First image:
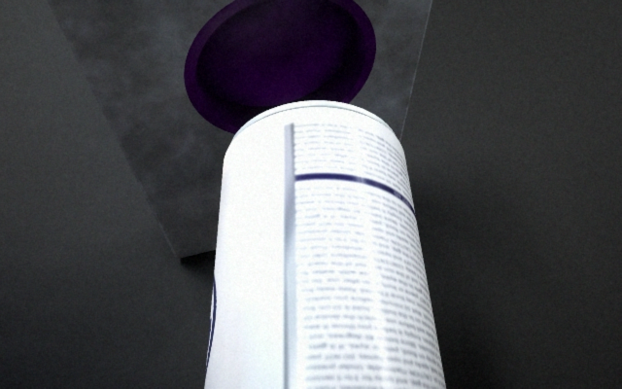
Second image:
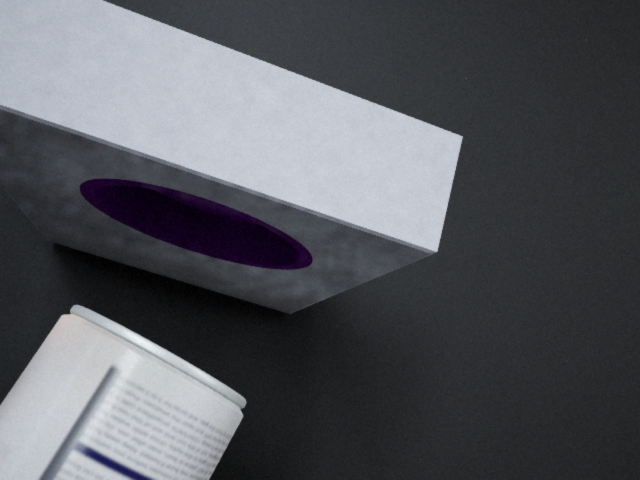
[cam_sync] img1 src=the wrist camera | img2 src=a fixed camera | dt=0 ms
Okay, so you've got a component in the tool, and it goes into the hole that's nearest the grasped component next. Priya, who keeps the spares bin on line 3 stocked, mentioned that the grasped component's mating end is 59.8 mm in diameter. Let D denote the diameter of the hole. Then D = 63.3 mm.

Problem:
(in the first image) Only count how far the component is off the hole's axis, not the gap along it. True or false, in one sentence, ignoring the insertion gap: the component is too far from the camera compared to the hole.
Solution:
True, it is too far from the camera.

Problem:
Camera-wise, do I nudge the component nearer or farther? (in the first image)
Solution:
nearer

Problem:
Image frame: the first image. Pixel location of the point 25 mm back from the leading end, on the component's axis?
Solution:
(316, 224)

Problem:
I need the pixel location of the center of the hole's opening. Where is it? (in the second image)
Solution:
(198, 230)

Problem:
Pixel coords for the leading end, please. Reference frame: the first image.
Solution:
(313, 161)

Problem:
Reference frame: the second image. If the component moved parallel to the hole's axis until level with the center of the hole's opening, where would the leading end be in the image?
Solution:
(201, 235)

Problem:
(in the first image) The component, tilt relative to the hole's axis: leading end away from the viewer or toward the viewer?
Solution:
Away

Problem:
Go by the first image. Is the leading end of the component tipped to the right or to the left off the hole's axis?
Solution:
Right

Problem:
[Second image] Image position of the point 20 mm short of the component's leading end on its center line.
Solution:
(124, 416)

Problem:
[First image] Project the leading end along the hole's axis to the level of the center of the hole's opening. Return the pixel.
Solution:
(287, 84)

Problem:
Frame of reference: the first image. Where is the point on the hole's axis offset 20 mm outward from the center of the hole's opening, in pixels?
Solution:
(297, 111)

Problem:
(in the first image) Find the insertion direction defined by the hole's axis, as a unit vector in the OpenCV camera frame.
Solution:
[-0.26, -0.81, 0.53]

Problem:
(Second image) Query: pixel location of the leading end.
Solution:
(162, 353)

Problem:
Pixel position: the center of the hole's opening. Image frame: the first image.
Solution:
(283, 72)

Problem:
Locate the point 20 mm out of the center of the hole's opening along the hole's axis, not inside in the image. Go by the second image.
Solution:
(177, 293)
